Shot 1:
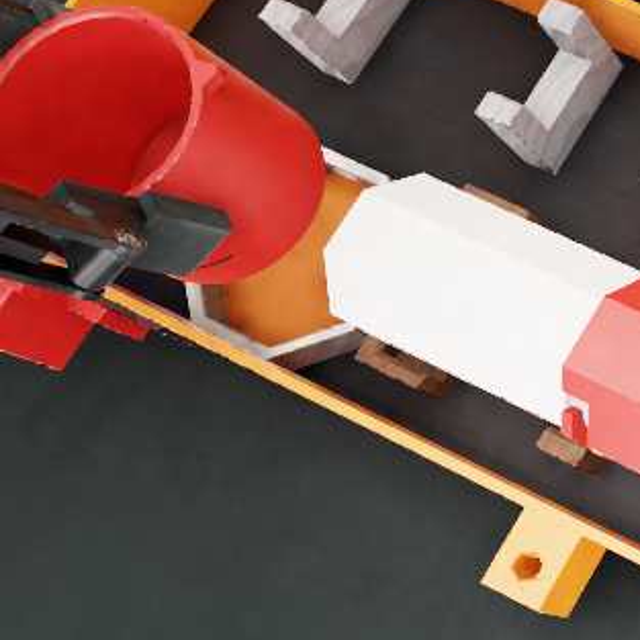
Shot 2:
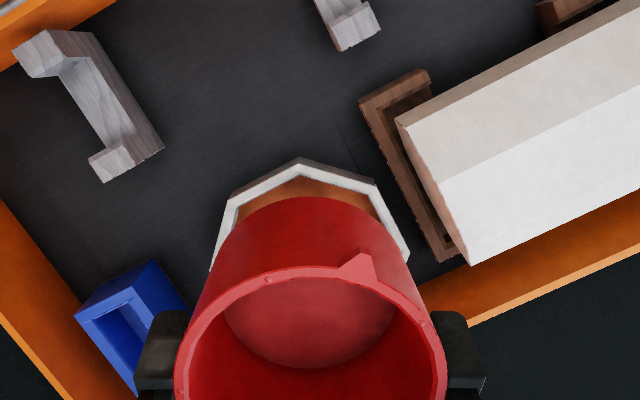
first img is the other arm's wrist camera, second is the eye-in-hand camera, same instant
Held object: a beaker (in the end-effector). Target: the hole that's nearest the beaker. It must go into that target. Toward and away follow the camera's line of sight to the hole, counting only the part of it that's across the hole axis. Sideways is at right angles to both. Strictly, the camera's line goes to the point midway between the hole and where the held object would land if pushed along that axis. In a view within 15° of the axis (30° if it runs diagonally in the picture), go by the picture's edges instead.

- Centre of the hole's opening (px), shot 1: (289, 248)
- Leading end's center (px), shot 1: (227, 189)
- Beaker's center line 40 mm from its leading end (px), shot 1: (94, 113)
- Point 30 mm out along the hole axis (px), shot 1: (209, 202)
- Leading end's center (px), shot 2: (309, 288)
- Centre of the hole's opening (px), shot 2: (309, 262)
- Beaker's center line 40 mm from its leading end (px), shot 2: (311, 383)
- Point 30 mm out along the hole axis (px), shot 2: (307, 306)
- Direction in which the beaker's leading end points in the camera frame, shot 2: [-0.03, -0.32, 0.95]
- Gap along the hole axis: 30.9 mm
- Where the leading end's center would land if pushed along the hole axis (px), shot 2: (311, 246)
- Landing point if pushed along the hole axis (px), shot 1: (308, 238)
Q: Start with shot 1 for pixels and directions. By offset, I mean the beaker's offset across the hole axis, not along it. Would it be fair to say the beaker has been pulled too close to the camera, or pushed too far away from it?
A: pulled
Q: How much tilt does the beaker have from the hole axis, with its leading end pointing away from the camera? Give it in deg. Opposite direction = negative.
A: +1
